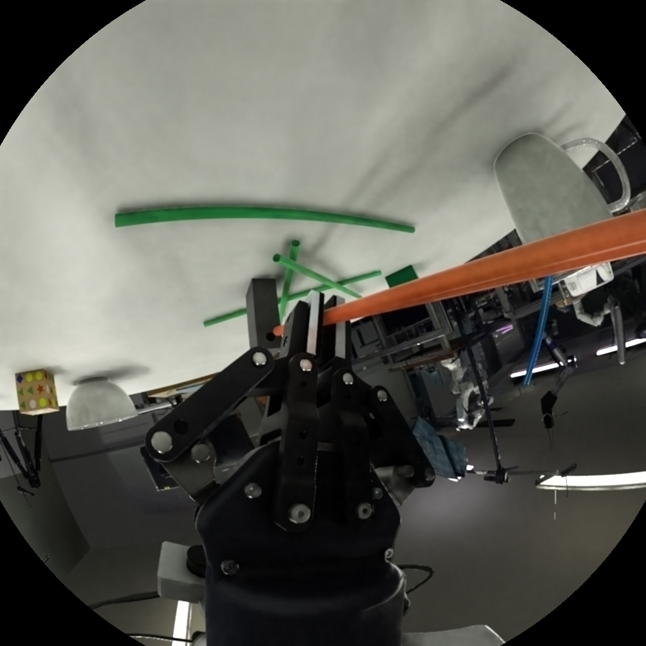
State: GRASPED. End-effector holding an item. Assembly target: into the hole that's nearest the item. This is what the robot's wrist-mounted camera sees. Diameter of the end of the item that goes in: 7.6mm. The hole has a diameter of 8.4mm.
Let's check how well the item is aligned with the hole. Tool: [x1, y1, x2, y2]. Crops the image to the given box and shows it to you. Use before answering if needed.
[220, 280, 320, 380]
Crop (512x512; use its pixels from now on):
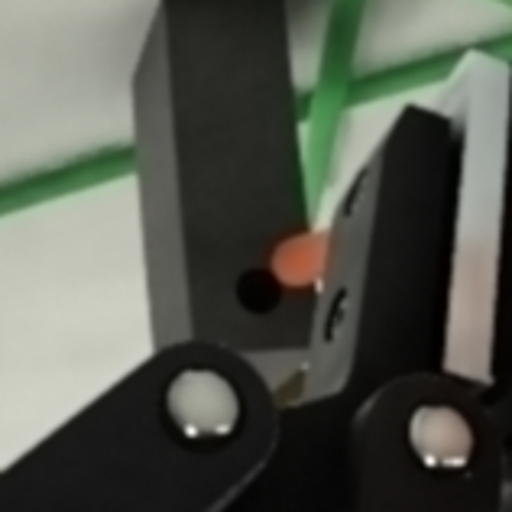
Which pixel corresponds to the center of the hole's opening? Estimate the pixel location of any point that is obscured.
(258, 291)
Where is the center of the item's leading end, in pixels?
(294, 262)
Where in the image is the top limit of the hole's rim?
(260, 267)
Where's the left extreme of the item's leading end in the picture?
(272, 259)
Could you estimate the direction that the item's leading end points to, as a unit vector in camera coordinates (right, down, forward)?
[-0.43, 0.10, 0.90]
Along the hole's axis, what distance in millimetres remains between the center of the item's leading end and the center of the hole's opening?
14.3 mm
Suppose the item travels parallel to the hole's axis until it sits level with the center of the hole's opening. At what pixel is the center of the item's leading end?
(274, 285)
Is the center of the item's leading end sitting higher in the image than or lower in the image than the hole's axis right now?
Higher
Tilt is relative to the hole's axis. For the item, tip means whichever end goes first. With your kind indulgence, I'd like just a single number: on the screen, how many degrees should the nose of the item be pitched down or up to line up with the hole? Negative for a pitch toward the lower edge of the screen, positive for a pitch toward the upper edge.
-11.7°
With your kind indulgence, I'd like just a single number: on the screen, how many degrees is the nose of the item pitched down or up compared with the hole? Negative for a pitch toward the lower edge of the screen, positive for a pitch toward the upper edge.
+11.7°
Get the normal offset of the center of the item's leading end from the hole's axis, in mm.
3.2 mm
